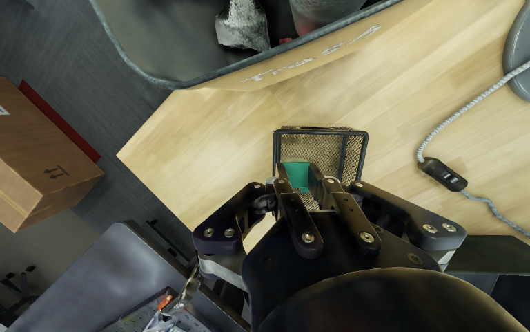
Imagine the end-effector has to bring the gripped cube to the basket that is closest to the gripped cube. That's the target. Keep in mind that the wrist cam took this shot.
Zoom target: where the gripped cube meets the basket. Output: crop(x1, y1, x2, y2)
crop(190, 40, 400, 250)
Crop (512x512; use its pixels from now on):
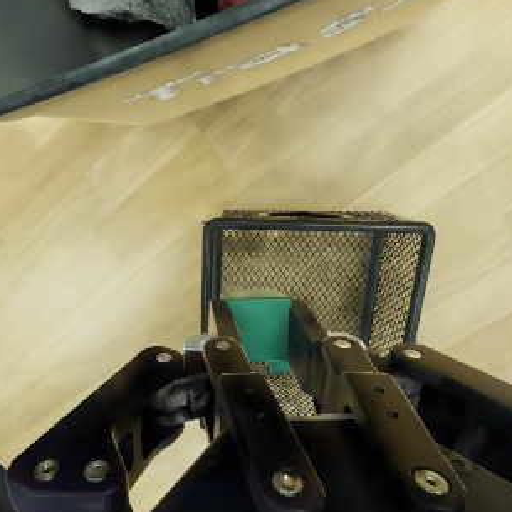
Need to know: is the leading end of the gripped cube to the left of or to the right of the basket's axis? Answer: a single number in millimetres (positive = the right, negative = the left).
-23
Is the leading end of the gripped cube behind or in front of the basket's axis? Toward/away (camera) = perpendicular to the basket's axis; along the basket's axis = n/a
In front
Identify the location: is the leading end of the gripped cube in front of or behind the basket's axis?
In front
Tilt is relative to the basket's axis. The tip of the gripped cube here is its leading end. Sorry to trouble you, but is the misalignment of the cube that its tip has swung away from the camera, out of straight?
Yes
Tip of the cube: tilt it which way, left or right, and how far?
11° to the right
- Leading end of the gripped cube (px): (247, 317)
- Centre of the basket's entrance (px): (304, 340)
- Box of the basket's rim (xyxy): [207, 228, 425, 439]
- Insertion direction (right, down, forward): [0.13, -0.32, 0.94]
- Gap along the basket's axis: 11 mm
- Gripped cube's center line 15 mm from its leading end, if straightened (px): (247, 330)
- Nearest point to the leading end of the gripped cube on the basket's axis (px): (307, 349)
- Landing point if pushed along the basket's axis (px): (246, 310)
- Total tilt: 13°
